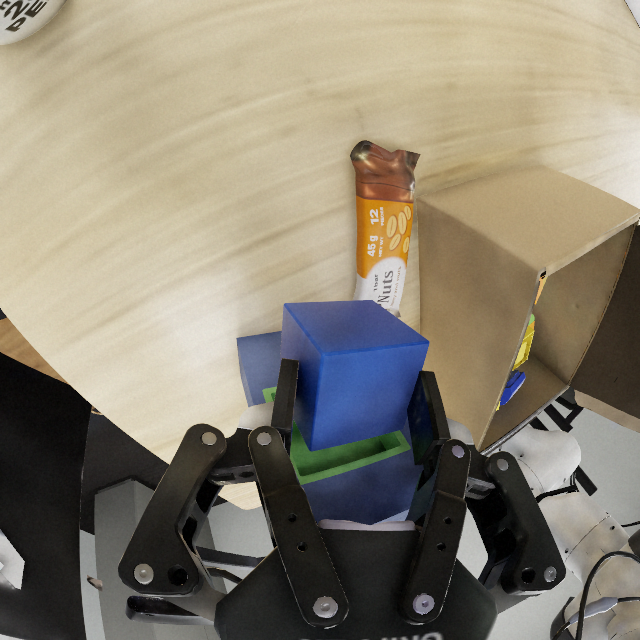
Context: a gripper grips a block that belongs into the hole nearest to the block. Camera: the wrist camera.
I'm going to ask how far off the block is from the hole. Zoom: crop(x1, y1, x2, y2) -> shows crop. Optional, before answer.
crop(190, 310, 460, 580)
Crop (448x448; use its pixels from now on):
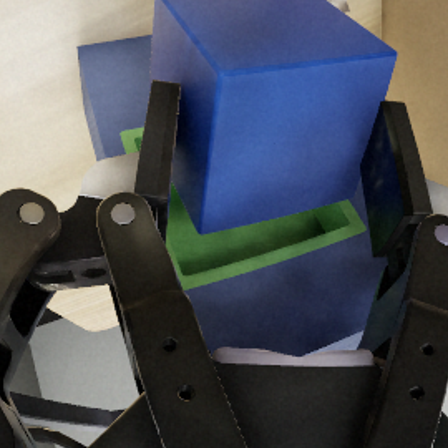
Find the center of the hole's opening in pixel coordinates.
(237, 181)
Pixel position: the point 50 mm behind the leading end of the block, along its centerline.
(270, 20)
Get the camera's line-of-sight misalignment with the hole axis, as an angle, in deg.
37°
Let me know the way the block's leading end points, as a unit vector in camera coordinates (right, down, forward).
[-0.11, 0.91, 0.39]
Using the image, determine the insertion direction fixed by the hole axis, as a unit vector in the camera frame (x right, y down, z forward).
[-0.08, 0.81, 0.58]
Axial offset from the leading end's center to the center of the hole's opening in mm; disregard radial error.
10 mm
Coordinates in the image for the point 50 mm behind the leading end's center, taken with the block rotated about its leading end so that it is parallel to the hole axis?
(268, 41)
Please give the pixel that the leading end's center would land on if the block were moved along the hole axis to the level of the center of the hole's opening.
(242, 183)
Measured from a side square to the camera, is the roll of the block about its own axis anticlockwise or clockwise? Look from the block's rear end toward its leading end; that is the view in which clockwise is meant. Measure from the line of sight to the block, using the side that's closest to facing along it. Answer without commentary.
anticlockwise
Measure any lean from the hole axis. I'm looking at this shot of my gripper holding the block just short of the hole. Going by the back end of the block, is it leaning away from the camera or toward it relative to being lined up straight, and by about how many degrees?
Away from the camera, 12°
